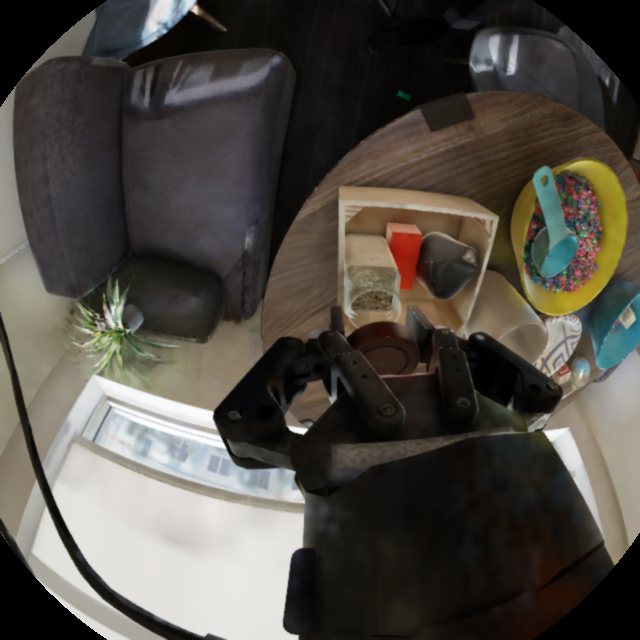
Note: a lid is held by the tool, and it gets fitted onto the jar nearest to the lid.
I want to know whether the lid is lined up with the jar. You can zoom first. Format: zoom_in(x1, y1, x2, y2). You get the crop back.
zoom_in(310, 250, 470, 410)
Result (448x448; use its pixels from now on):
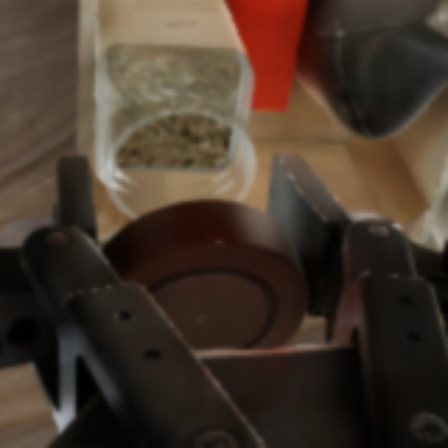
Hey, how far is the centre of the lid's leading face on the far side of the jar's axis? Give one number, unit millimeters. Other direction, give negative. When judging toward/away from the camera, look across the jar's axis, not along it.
0
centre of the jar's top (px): [181, 172]
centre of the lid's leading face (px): [194, 277]
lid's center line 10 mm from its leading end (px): [200, 313]
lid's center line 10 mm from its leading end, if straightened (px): [199, 311]
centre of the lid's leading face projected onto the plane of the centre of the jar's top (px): [177, 172]
